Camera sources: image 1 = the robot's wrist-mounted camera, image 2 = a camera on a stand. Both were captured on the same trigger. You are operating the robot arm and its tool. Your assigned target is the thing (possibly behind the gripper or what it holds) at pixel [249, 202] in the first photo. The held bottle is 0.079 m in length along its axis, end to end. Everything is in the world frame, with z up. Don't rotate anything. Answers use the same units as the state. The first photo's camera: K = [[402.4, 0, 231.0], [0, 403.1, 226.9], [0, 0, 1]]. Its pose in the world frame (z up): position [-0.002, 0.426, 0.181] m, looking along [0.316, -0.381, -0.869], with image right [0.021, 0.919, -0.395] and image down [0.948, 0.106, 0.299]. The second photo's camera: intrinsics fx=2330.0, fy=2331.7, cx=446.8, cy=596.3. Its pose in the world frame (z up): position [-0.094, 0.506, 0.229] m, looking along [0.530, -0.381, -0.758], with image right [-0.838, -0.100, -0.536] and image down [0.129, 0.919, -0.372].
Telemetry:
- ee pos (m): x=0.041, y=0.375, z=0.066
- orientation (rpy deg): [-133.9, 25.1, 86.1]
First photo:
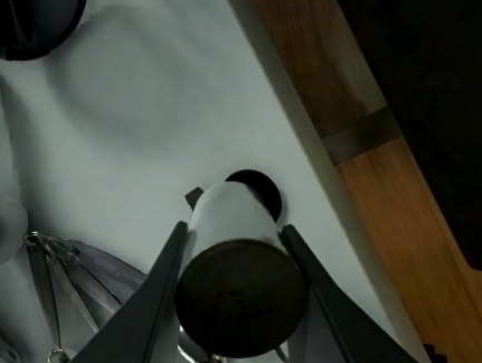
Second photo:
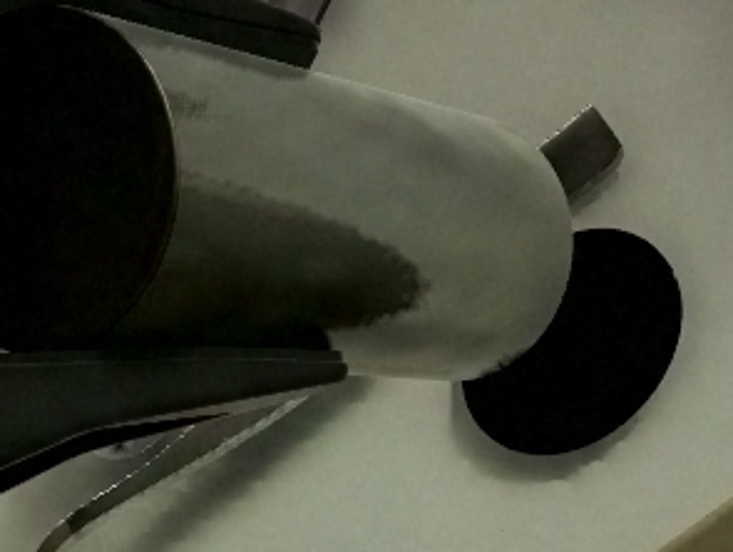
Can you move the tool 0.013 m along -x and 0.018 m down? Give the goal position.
x=0.028, y=0.375, z=0.048
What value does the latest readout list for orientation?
[-133.9, 25.1, 86.1]
